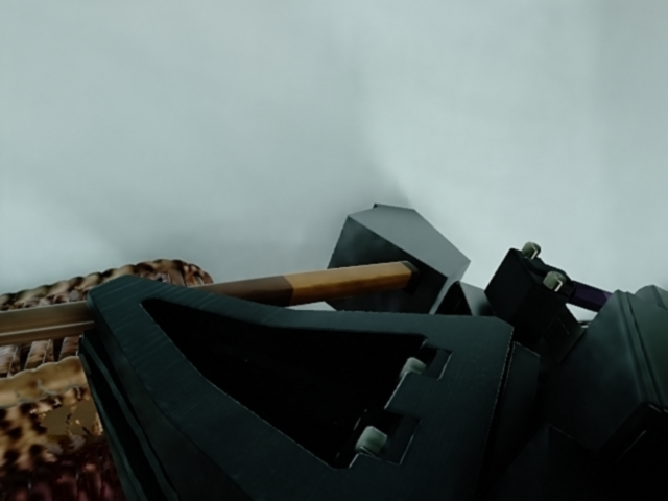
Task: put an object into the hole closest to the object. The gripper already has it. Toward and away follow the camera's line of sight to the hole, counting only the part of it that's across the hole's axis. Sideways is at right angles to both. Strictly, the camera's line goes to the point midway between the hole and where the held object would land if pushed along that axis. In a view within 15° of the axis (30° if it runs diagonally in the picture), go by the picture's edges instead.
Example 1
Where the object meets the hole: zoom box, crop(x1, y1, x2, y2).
crop(330, 220, 440, 330)
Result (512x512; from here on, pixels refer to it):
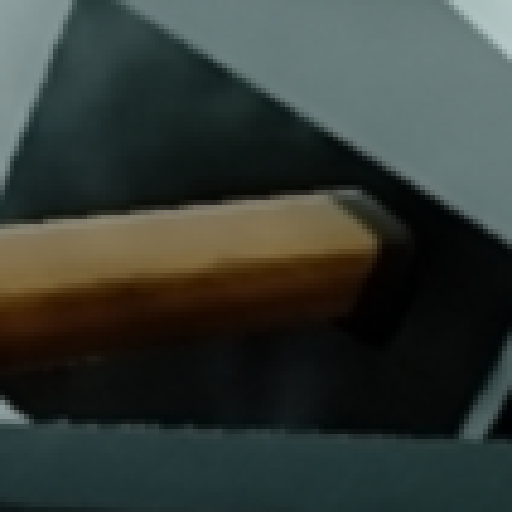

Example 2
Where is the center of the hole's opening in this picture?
(362, 288)

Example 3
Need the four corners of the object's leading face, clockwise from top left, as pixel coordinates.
(361, 181), (429, 237), (388, 318), (322, 261)

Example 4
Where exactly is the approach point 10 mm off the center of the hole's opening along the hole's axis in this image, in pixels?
(305, 322)

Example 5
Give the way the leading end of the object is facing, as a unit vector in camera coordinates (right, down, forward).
[0.74, -0.05, 0.67]

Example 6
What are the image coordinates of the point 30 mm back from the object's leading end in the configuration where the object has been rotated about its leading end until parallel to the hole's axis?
(182, 360)

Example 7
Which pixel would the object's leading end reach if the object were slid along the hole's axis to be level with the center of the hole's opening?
(382, 245)

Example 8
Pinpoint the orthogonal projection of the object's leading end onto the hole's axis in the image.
(354, 292)

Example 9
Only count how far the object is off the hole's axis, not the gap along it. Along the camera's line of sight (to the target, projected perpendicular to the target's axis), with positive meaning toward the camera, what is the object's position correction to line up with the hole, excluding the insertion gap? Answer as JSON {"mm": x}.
{"mm": -3.5}

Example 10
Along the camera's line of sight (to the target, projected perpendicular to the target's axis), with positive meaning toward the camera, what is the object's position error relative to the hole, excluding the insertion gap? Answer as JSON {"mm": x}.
{"mm": 3.5}

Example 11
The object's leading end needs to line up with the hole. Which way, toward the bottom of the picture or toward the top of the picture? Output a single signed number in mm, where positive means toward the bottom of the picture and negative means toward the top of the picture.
2.0

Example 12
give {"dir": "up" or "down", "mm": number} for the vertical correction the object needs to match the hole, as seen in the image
{"dir": "down", "mm": 2.0}

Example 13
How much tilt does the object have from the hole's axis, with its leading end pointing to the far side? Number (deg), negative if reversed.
-8

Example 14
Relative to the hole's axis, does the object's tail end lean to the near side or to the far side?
far side
